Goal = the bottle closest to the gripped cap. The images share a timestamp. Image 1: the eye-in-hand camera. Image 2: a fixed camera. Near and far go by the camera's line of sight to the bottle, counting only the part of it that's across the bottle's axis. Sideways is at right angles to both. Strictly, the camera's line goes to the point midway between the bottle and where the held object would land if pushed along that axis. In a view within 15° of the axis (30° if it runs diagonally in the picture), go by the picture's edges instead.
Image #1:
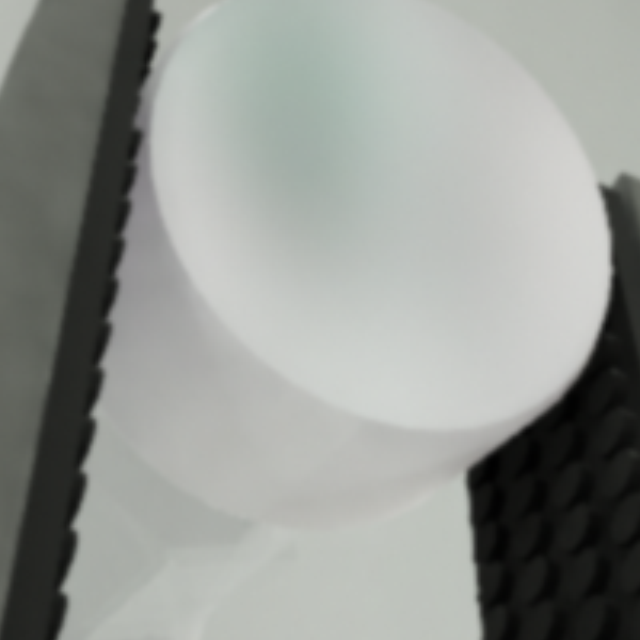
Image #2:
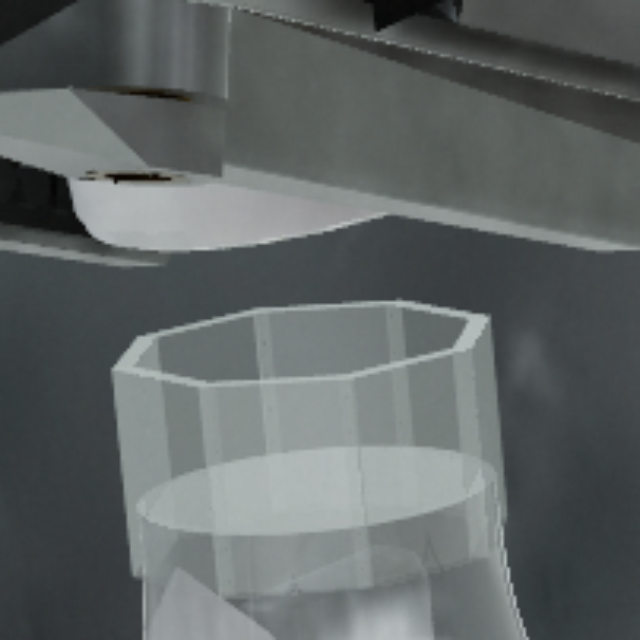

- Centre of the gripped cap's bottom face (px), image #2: [308, 187]
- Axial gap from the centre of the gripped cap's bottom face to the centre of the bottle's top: 11.0 mm
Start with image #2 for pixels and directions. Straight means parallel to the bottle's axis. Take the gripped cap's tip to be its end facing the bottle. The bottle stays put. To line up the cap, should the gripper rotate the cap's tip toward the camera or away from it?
Rotate the tip 3° toward the camera.
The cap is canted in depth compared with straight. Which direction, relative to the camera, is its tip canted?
Away from the camera
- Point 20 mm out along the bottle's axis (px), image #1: [327, 265]
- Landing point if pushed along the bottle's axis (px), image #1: [204, 388]
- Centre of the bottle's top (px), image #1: [192, 401]
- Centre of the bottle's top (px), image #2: [299, 341]
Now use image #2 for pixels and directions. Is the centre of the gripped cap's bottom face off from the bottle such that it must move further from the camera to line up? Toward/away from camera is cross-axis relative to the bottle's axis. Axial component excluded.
No
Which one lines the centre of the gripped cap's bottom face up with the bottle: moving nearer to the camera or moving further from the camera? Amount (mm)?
Nearer, 0.8 mm
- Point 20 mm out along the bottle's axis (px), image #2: [276, 66]
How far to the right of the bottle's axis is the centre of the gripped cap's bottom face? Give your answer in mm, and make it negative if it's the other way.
1.5
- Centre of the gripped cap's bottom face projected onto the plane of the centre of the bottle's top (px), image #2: [320, 337]
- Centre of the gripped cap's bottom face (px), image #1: [275, 317]
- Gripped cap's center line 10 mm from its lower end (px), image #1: [335, 253]
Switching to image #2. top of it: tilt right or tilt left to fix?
right
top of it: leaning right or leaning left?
left
